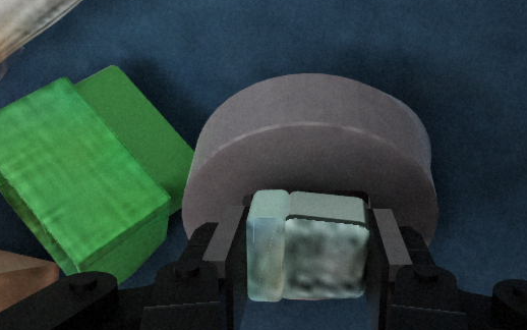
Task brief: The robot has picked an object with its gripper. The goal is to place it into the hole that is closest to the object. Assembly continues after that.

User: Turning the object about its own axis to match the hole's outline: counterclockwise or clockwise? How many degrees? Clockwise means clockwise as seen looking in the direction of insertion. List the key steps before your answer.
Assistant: Across its leading end, its midline runs from (254, 227) to (364, 230)
Matched to the hole, that would run from (254, 233) to (364, 223)
So it's rolled about 8° clockwise
Final answer: 8 deg counterclockwise

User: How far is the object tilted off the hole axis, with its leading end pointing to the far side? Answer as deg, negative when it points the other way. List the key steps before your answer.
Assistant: Leading end at (309, 228)
20 mm back along its center line: (308, 262)
If it were straight, that would be at (308, 284)
The difference has a component of 17.6 px to the near side
At about 2.4 px/mm, that's 17.6 / 2.4 = 7.3 mm
Its tail end leans asin(7.3 / 20) = 21° that way, so its leading end points to the far side
Final answer: 21

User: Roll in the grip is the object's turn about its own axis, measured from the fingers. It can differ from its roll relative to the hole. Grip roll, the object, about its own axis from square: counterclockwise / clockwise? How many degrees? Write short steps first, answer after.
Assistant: Across its leading end, its midline runs from (254, 227) to (364, 230)
Square in the fingers, that would run from (254, 227) to (364, 229)
So it's rolled about 1° clockwise
Final answer: 1 deg clockwise

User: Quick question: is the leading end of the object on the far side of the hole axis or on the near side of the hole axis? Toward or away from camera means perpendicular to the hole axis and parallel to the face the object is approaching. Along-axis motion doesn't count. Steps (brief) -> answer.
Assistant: Leading end at (309, 228), hole at (310, 225)
Gap along the axis ≈ 6.8 mm
Pushed straight in, it lands at (309, 211)
Its miss has a component of 13.3 px to the near side
Scale that way ≈ 2.27 px/mm
Offset = 13.3 / 2.27 = 5.9 mm
Final answer: Near side
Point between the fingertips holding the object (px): (308, 249)
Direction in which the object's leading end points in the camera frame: [-0.01, -0.32, 0.95]
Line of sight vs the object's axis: 26 deg
